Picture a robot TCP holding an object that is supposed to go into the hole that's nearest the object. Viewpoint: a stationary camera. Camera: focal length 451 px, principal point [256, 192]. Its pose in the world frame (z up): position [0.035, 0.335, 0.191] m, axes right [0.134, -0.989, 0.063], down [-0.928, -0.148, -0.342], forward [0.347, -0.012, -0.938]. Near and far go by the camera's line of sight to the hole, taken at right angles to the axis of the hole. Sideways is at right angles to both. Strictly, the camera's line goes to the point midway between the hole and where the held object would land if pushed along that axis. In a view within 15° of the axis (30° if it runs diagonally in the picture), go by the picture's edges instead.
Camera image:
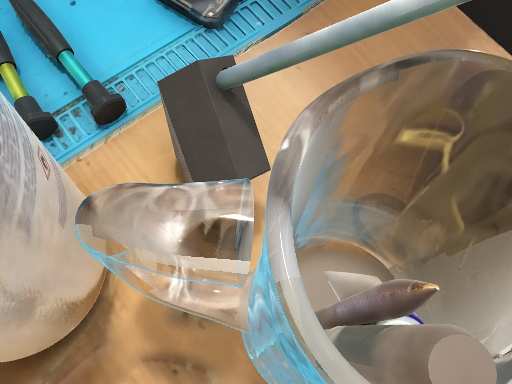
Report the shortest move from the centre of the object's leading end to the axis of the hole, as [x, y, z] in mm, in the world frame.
[3.7, -2.7, -2.6]
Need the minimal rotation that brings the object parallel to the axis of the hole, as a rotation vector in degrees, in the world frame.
[6, 6, 6]
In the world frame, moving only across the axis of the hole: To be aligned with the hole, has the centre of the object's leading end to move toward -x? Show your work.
Move toward the bottom of the picture ≈ 0.3 mm, along [-0.68, -0.53, -0.51]
Move away from the viewer ≈ 5.2 mm, along [0.74, -0.49, -0.47]
x: 0.3 × -0.68 + 5.2 × 0.74 = 3.6 mm
Answer: no
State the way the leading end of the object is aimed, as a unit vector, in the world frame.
[0.15, 0.60, -0.78]
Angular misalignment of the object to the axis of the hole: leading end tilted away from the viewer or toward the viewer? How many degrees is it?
away, 10 deg
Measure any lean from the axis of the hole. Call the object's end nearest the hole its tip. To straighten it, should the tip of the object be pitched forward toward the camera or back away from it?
The tip should be pitched forward toward the camera.
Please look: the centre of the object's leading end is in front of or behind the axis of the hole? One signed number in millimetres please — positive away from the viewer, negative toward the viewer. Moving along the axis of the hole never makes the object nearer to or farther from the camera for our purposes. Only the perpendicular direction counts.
-5.2
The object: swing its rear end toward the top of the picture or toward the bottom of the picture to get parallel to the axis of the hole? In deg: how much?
up, 1 deg
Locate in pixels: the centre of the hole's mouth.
[228, 78]
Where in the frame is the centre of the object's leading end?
[219, 82]
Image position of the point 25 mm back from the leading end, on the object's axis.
[267, 62]
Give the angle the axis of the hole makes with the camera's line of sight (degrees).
49 deg
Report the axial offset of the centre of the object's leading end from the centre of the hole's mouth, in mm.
0.4 mm
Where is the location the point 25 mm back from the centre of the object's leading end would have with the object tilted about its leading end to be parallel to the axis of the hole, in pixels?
[275, 56]
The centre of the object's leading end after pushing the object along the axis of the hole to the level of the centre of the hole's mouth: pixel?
[218, 82]
